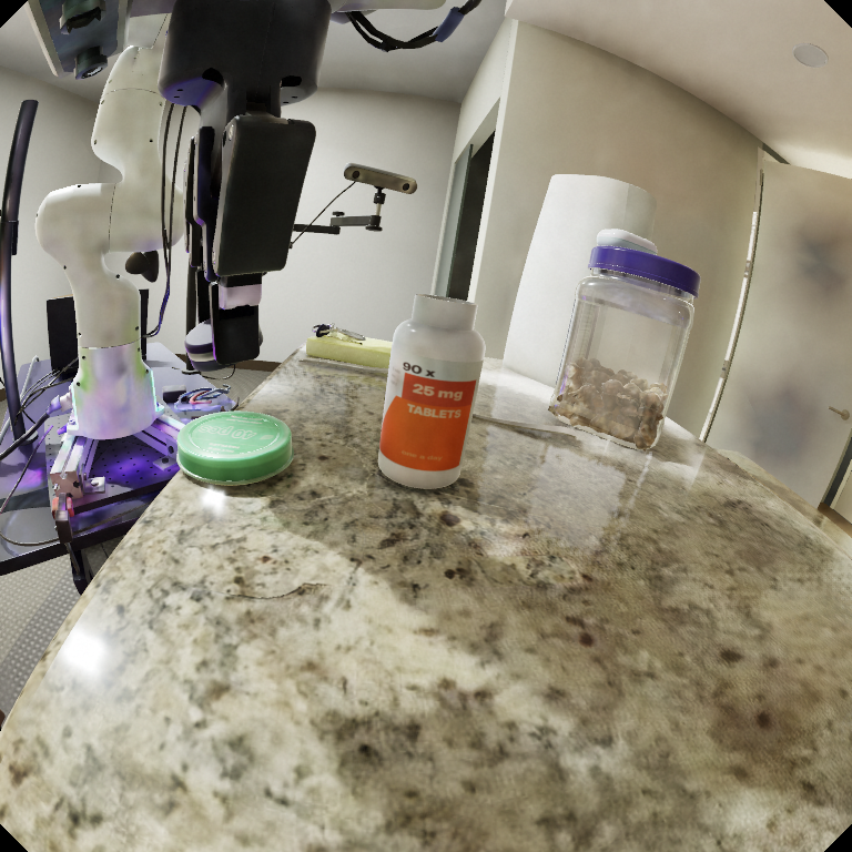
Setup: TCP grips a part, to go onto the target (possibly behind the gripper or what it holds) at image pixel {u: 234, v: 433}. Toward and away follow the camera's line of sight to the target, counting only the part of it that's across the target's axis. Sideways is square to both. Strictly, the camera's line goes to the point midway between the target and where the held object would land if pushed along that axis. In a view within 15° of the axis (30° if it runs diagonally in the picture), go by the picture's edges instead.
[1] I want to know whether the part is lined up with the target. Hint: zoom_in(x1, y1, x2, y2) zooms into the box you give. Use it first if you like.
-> zoom_in(80, 300, 330, 550)
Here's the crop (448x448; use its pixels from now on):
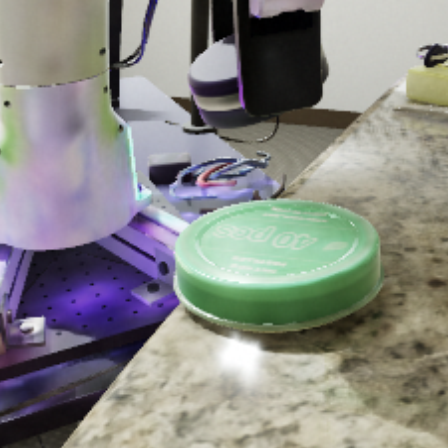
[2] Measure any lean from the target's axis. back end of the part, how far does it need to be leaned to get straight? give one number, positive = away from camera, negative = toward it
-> +11°
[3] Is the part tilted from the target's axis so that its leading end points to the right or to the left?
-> Right
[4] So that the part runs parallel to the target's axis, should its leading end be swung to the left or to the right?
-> Left
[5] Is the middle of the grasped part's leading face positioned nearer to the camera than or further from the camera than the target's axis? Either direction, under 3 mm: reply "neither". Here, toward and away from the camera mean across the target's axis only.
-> Nearer
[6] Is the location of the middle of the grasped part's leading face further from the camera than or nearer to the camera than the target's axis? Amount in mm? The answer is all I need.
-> 11.1 mm nearer
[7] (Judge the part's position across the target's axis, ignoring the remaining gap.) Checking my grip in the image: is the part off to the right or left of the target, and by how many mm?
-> Left, 2.9 mm
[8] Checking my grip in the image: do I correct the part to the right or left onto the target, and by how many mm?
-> Right, 2.9 mm
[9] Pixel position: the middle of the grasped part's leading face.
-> (265, 91)
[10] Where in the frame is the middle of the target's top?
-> (276, 238)
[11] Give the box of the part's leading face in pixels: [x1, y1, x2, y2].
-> [202, 57, 329, 130]
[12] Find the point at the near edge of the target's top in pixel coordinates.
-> (280, 289)
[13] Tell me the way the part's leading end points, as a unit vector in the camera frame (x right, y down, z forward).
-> [0.08, 0.76, 0.64]
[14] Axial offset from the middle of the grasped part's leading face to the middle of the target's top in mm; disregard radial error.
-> 51.6 mm
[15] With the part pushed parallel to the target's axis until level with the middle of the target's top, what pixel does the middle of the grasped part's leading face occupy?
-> (268, 254)
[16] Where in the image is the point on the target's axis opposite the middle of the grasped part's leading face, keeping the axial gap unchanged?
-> (275, 83)
